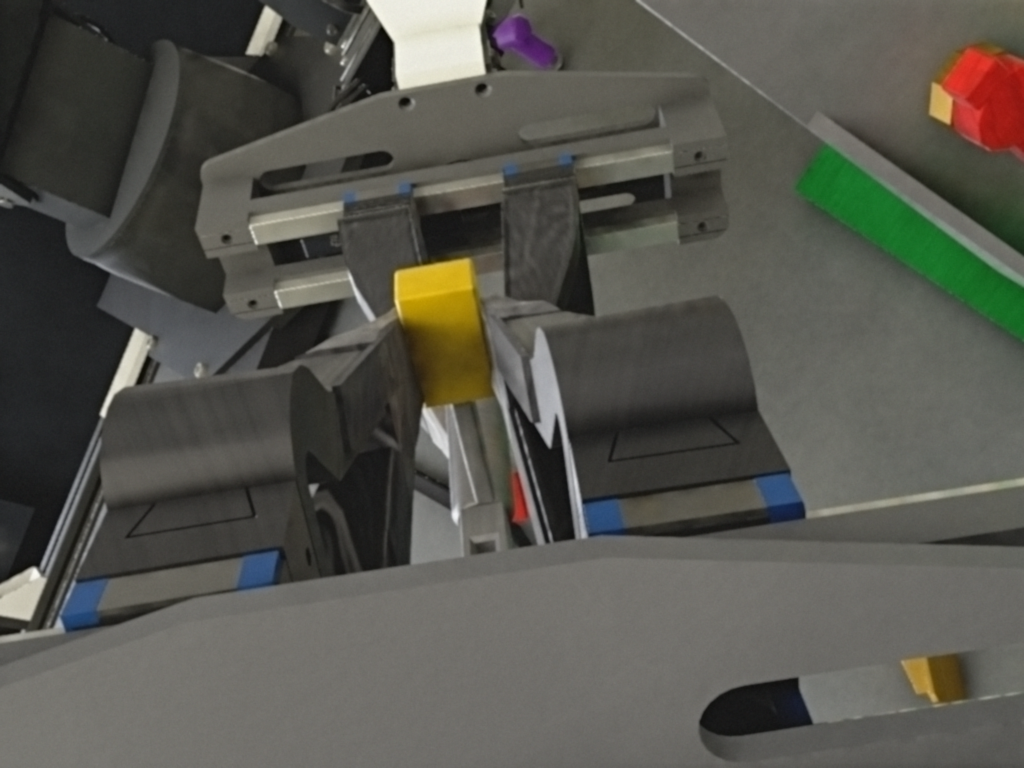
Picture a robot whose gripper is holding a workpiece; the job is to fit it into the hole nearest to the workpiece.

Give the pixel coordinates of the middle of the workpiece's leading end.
x=485, y=496
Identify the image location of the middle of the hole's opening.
x=485, y=557
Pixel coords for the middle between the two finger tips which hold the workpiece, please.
x=452, y=348
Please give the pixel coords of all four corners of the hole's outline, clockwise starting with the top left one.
x=472, y=539, x=495, y=535, x=499, y=577, x=475, y=581
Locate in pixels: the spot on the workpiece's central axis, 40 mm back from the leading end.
x=443, y=319
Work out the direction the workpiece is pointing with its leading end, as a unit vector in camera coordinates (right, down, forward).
[0.15, 0.75, 0.65]
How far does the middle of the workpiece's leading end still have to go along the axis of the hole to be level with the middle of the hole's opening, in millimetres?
19.4 mm
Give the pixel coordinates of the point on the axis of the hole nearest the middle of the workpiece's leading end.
x=467, y=491
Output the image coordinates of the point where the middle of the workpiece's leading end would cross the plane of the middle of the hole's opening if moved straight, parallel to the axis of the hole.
x=502, y=562
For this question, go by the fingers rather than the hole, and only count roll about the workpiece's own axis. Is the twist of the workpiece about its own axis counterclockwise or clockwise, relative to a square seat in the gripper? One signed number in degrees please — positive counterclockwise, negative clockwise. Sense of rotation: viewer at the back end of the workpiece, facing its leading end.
-1
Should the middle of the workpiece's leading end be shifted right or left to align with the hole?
left
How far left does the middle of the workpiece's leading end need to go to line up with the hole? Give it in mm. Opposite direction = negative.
2.8
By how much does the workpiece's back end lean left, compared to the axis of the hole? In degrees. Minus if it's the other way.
-1
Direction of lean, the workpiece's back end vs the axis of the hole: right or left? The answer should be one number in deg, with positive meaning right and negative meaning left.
1
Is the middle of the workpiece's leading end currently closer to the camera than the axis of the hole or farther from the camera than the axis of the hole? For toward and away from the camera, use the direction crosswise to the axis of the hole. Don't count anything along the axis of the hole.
closer
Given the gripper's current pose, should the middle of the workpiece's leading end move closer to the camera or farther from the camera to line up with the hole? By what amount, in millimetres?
farther, 2.2 mm
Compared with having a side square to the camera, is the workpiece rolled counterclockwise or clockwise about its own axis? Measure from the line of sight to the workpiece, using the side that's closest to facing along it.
clockwise
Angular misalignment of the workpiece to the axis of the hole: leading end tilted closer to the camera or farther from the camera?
closer
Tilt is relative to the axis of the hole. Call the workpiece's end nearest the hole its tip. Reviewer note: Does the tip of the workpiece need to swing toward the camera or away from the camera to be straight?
The tip needs to swing 3° away from the camera.
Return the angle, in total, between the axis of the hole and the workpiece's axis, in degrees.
3°
